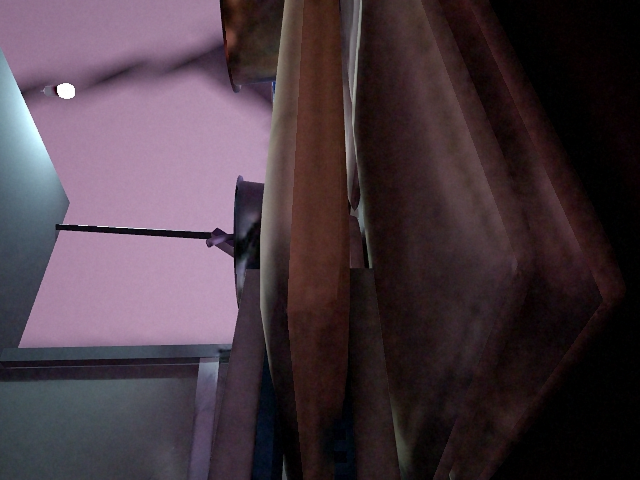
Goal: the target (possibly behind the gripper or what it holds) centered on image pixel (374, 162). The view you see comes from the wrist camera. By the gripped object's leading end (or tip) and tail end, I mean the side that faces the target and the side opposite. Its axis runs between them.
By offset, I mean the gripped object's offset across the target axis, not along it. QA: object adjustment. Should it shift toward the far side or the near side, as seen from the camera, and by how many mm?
Far side, 3.6 mm
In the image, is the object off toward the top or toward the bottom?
Bottom
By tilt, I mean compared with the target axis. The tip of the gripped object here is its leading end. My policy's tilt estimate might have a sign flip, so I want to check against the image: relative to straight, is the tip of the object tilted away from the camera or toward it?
The tip is tilted toward the camera.
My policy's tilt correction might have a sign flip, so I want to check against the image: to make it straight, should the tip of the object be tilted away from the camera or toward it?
The tip should be tilted away from the camera.
